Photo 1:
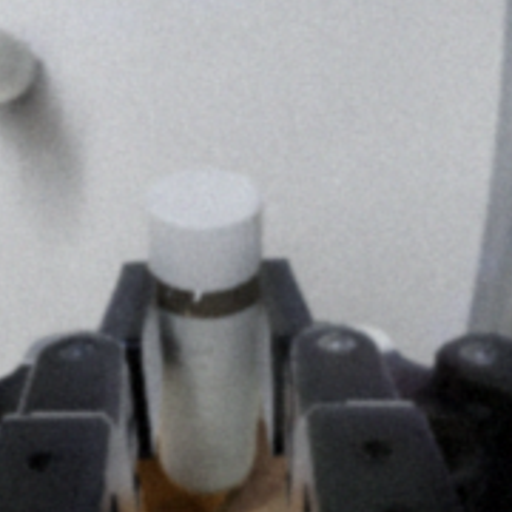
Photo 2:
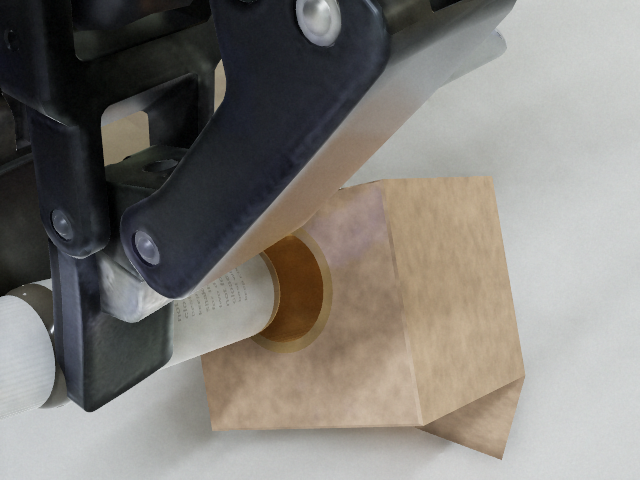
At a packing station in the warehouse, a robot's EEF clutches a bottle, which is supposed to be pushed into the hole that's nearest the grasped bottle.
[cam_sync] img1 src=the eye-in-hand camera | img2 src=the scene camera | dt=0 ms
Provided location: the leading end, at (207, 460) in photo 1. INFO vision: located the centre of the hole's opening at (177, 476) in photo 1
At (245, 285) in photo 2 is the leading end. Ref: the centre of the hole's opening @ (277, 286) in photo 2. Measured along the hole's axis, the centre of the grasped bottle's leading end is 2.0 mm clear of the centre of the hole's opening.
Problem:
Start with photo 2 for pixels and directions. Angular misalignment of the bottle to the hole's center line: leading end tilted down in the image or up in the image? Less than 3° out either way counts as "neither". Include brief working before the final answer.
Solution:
Leading end at (245, 285)
50 mm back along its center line: (80, 334)
If it were straight, that would be at (78, 314)
The difference has a component of 19.9 px down in the image
At about 5.11 px/mm, that's 19.9 / 5.11 = 3.9 mm
Its back end leans asin(3.9 / 50) = 4° that way, so its leading end points up in the image
Final answer: Up
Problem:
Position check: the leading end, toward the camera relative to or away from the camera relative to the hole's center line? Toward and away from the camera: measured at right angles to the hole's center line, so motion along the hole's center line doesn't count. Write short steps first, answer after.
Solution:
Photo 2: leading end at (245, 285), hole at (277, 286)
Photo 1: leading end at (207, 460), hole at (177, 476)
Let g be the gap along the axis, d the offset away from photo 2's camera, and s the offset downward in photo 2
s ≈ -1.6 mm
In photo 2 it looks 7.7 mm out along the axis: 0.63 g + 0.77 d = 7.7
In photo 1 it looks 7.6 mm across the axis (right is positive): 0.81 d - 0.59 s = 7.6
Solving: g = 2.2 mm, d = 8.2 mm
Final answer: Away
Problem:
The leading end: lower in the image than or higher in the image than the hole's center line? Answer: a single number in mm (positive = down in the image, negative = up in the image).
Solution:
-1.6
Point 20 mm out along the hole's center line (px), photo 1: (177, 433)
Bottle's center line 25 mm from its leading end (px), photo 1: (206, 396)
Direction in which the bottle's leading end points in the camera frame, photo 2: [0.58, -0.15, 0.80]
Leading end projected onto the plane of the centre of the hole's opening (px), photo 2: (250, 284)
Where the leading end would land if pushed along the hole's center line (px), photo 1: (207, 464)
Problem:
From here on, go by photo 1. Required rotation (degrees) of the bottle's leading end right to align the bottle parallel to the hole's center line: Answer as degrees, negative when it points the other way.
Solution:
-2
